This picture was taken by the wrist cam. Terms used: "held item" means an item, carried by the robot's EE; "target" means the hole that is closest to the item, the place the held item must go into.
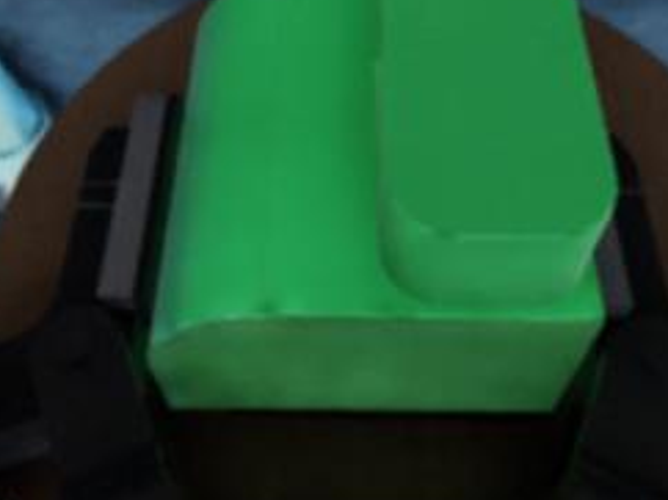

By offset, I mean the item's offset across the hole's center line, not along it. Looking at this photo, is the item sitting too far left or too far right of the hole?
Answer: It's sitting too far left.
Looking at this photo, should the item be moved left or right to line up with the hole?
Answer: It should be moved right.
